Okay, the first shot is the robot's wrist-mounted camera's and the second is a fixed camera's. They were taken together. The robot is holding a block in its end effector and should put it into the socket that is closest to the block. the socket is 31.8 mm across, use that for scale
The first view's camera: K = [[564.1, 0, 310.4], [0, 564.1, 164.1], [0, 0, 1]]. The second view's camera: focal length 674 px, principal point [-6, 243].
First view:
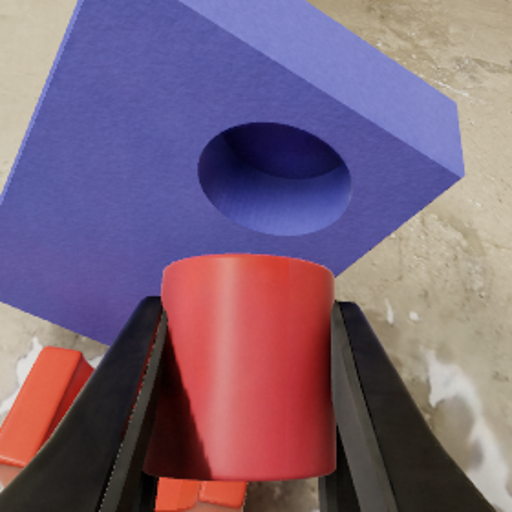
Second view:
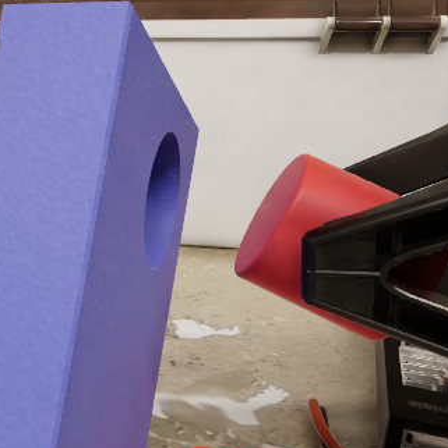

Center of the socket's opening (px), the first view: [274, 184]
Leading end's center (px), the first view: [250, 273]
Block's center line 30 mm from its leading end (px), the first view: [240, 467]
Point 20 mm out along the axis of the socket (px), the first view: [255, 261]
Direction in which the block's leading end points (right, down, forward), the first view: [0.01, -0.92, 0.39]
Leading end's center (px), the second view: [267, 214]
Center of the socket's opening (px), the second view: [163, 201]
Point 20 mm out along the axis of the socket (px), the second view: [256, 211]
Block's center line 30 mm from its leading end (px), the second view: [403, 278]
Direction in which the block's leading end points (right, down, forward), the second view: [-0.88, -0.45, 0.14]
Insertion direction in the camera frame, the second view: [-0.89, -0.13, 0.44]
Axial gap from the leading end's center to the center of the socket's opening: 22 mm
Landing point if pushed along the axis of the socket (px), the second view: [162, 202]
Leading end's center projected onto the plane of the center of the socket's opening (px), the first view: [272, 184]

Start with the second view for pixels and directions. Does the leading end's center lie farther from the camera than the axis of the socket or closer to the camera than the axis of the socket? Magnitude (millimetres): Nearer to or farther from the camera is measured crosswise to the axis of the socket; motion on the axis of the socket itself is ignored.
0 mm

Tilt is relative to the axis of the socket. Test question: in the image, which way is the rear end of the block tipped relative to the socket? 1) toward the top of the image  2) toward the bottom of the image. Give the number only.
2

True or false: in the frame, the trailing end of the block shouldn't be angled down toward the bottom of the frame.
True

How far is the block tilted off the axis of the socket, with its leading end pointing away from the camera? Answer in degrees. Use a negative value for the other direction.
-16

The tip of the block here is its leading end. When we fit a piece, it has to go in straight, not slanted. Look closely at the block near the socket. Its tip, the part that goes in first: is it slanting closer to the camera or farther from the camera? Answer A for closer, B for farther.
A
